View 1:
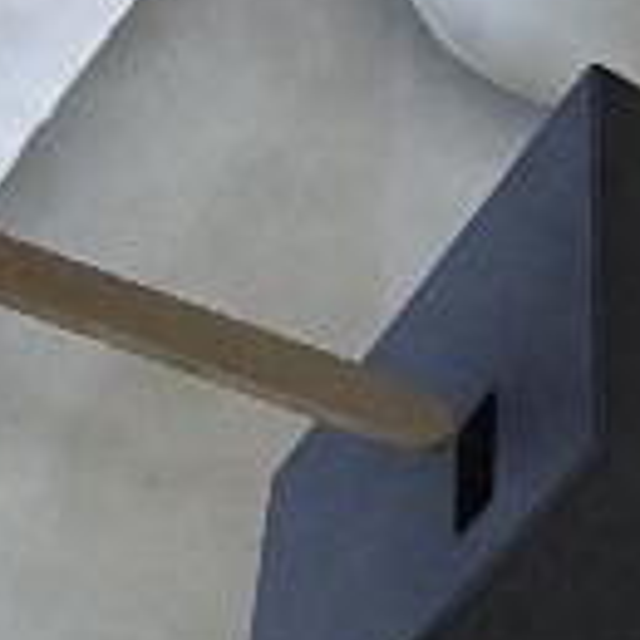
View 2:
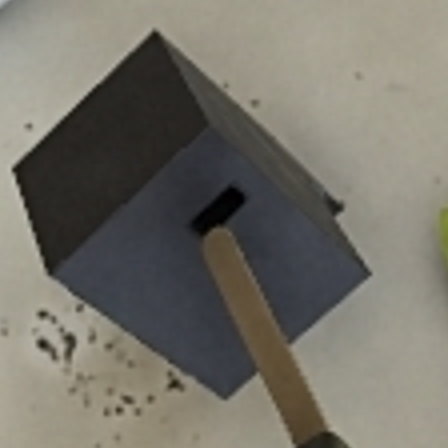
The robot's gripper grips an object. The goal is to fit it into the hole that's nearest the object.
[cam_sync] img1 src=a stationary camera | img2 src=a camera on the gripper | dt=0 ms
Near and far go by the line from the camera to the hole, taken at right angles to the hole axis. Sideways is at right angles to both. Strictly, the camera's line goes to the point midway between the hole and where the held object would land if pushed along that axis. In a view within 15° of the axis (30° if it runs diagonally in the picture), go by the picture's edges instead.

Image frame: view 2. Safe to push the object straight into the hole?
Not yet. Swing the object's tail end 10° toward the viewer, pivoting on its leading end. Roll it 8° clockwise, as seen from its tail end. Move the object 2.5 mm to the right and 2.0 mm toward the viewer. Then guide it straight in.
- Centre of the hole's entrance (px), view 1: [474, 463]
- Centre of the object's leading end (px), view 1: [448, 431]
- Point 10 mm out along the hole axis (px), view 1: [322, 394]
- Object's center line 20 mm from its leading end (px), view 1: [122, 311]
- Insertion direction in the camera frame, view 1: [0.85, 0.37, 0.38]
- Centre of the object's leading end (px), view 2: [211, 233]
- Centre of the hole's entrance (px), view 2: [218, 212]
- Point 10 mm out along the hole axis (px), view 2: [237, 247]
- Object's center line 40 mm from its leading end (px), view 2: [306, 427]
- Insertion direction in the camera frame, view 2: [-0.32, -0.63, 0.71]
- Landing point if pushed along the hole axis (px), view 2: [209, 228]
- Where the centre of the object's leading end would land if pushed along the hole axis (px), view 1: [466, 439]
